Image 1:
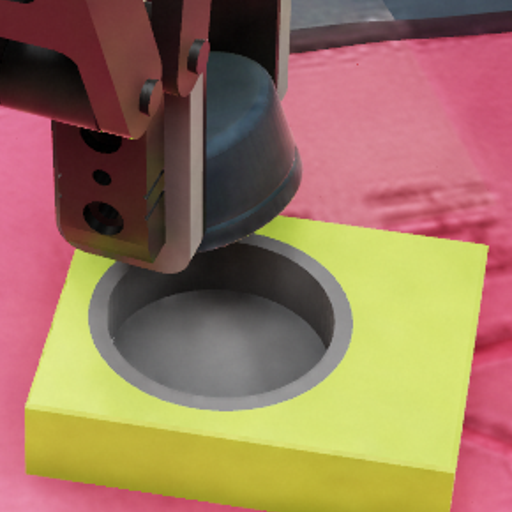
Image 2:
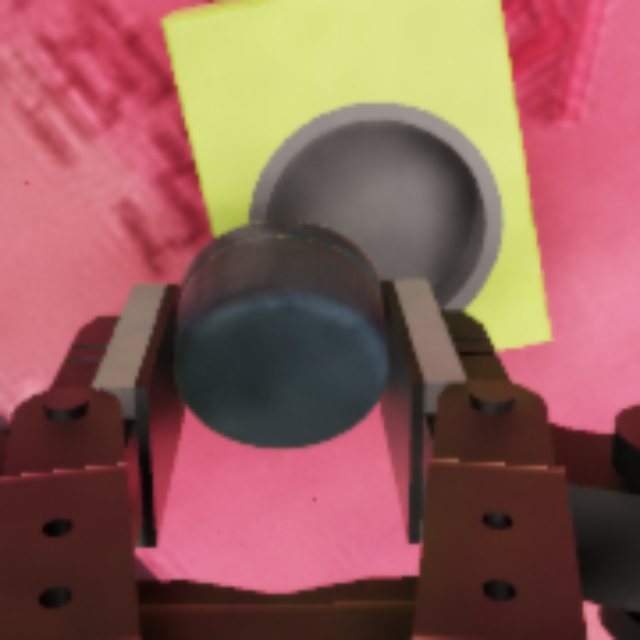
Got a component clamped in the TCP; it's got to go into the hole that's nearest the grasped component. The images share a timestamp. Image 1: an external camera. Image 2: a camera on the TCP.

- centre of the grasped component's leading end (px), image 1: (207, 194)
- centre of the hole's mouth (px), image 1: (220, 316)
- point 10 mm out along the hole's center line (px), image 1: (223, 269)
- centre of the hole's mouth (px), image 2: (375, 227)
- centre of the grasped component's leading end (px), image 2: (280, 300)
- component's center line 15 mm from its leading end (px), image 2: (281, 367)
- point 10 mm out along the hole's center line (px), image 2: (379, 247)
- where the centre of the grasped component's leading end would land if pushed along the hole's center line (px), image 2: (282, 278)
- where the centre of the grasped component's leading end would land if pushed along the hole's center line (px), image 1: (204, 242)

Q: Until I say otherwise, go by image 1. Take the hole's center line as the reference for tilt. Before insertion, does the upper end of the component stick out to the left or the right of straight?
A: left

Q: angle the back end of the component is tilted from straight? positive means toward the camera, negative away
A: -5°

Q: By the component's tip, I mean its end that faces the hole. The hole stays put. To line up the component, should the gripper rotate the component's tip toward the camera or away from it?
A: Rotate the tip 5° away from the camera.

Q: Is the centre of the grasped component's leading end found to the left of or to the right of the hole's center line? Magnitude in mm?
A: left, 3 mm

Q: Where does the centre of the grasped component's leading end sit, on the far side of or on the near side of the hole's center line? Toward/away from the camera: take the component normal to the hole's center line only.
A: far side

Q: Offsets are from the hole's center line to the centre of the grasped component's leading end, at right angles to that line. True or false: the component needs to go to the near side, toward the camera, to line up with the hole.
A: True

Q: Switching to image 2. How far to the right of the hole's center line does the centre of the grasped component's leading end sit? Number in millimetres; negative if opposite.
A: -16

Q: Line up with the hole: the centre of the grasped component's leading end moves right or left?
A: right
